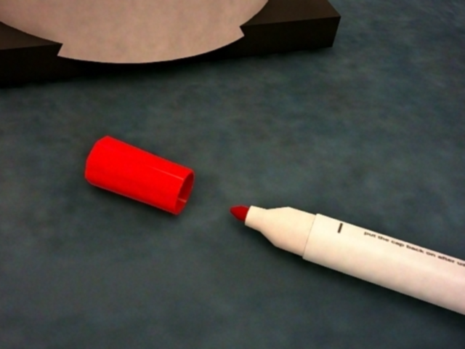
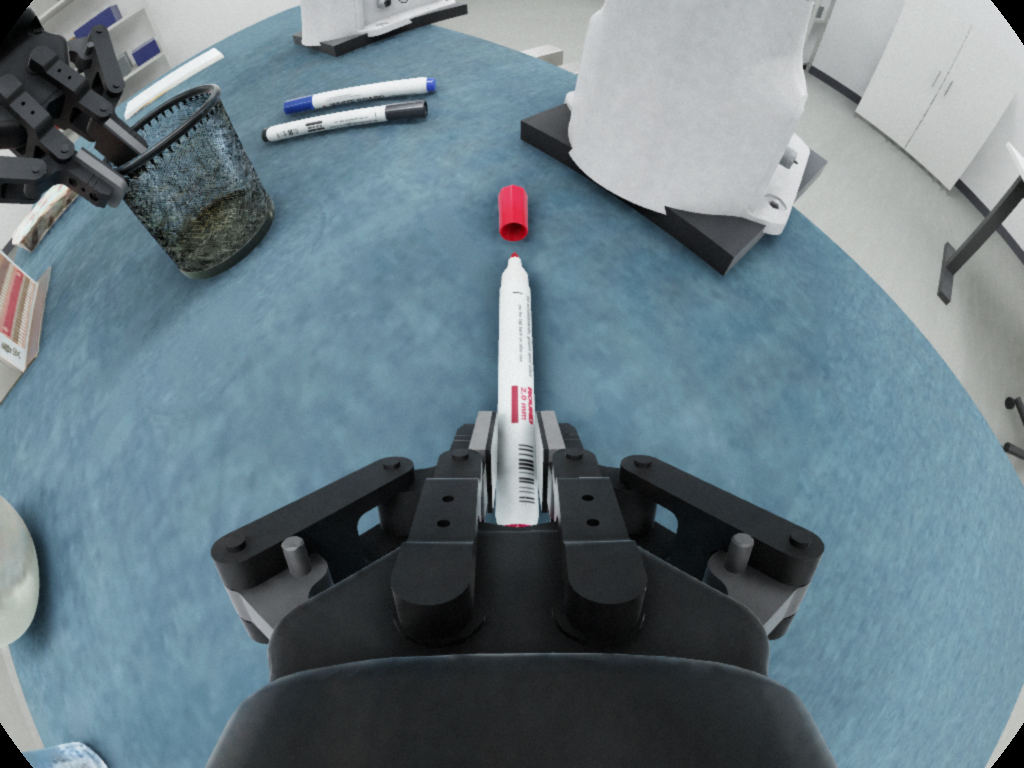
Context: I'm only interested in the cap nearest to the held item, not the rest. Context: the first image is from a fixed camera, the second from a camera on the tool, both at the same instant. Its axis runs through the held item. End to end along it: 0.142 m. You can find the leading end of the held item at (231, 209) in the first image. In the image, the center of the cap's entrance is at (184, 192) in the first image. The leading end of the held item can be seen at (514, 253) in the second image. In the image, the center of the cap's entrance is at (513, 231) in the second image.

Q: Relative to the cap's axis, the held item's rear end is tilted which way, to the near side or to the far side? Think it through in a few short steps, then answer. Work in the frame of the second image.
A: If it were straight, the held item would be seen about 47° from end-on
It's seen about 43° from end-on
Its rear end leans 47 - 43 = 4° to the near side, so its leading end points to the far side
Answer: Near side
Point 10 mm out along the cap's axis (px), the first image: (213, 203)
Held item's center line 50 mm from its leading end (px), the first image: (387, 262)
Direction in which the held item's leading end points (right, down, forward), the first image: [-0.93, -0.29, 0.23]
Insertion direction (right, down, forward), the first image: [-0.93, -0.34, 0.17]
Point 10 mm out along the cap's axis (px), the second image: (514, 245)
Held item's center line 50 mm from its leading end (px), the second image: (515, 330)
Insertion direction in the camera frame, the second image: [-0.02, -0.90, 0.43]
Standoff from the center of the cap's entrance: 16.1 mm
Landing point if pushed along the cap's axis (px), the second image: (514, 231)
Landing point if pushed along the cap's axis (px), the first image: (185, 192)
